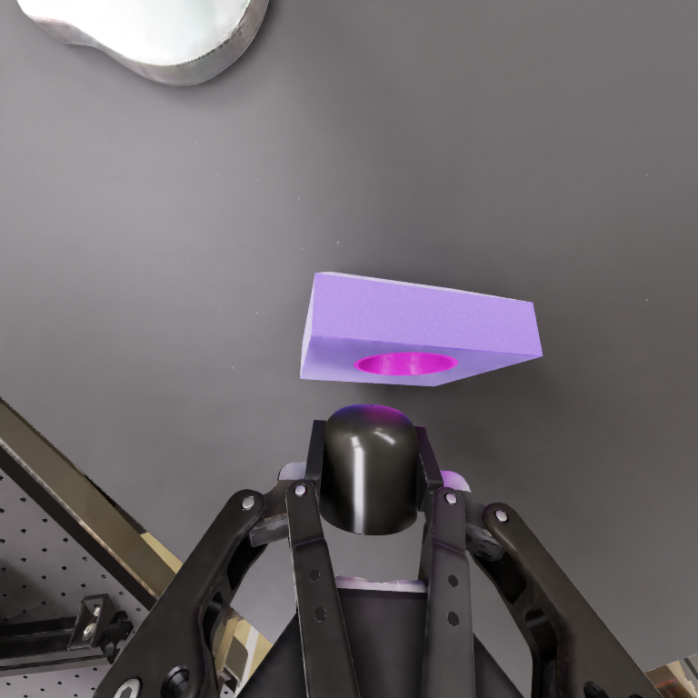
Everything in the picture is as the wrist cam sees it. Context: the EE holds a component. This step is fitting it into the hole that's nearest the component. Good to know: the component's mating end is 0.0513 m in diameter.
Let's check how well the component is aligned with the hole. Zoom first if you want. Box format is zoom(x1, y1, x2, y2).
zoom(240, 310, 490, 560)
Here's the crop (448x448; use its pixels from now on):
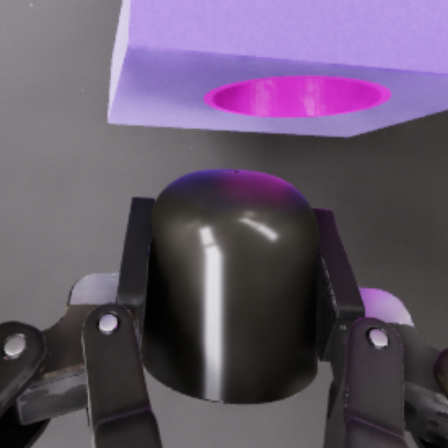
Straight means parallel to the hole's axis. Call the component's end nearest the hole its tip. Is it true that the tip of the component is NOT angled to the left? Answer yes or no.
yes
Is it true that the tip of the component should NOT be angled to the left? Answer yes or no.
no
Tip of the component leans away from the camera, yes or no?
No
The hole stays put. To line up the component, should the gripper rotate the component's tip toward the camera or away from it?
Rotate the tip 10.7° away from the camera.
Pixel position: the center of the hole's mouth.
[294, 100]
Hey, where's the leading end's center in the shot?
[234, 171]
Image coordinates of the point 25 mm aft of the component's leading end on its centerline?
[231, 255]
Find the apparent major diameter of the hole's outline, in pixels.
170
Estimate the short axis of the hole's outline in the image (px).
37
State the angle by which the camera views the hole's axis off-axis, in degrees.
77.2
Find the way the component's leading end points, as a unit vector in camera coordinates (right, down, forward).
[0.05, -0.99, 0.09]
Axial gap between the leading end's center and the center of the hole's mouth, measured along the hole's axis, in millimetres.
22.4 mm
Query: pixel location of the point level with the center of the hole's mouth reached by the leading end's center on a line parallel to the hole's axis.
[234, 99]
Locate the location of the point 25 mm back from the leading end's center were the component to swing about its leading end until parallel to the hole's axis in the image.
[234, 258]
